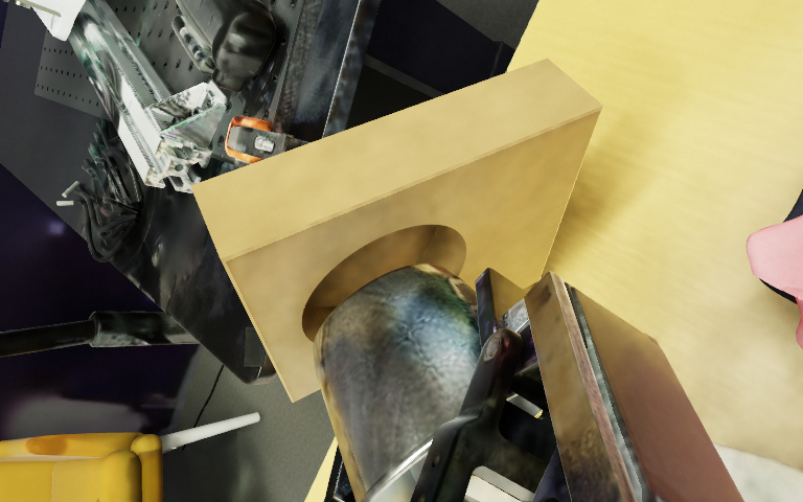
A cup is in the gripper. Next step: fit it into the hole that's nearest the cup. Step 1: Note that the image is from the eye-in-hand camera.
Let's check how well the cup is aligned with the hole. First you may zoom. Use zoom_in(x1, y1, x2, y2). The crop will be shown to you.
zoom_in(110, 112, 500, 502)
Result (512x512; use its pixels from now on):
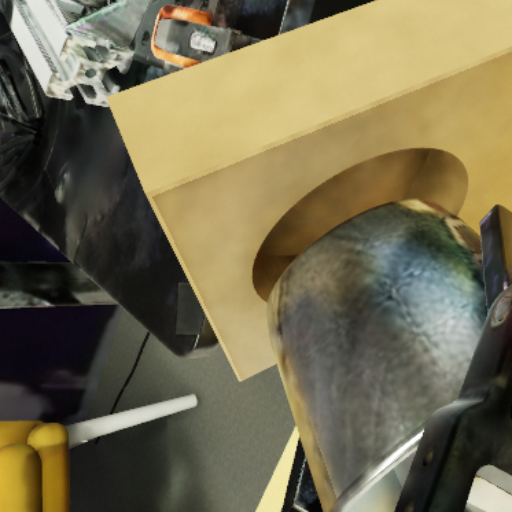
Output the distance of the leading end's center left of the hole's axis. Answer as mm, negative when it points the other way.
6.3
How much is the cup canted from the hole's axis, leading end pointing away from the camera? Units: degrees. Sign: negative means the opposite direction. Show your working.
Leading end at (357, 264)
30 mm back along its center line: (414, 353)
If it were straight, that would be at (409, 354)
The difference has a component of 1.9 px away from the camera
At about 1.26 px/mm, that's 1.9 / 1.26 = 1.5 mm
Its rear end leans asin(1.5 / 30) = 3° that way, so its leading end points towards the camera
Answer: -3
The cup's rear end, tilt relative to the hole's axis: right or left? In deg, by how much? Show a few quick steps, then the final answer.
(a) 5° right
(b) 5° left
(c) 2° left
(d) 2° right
Leading end at (357, 264)
30 mm back along its center line: (414, 353)
If it were straight, that would be at (409, 354)
The difference has a component of 4.3 px right
At about 3.88 px/mm, that's 4.3 / 3.88 = 1.1 mm
Its rear end leans asin(1.1 / 30) = 2° that way, so its leading end points left
Answer: d
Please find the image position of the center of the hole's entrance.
(365, 235)
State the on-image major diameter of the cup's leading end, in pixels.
205
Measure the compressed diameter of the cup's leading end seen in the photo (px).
84
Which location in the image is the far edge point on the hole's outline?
(390, 279)
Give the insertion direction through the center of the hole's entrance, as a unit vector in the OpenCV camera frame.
[-0.47, -0.71, 0.52]
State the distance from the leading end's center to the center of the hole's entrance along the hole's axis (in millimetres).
5.8
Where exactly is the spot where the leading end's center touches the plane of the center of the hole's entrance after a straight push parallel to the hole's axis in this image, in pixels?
(348, 249)
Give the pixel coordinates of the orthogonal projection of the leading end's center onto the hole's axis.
(375, 251)
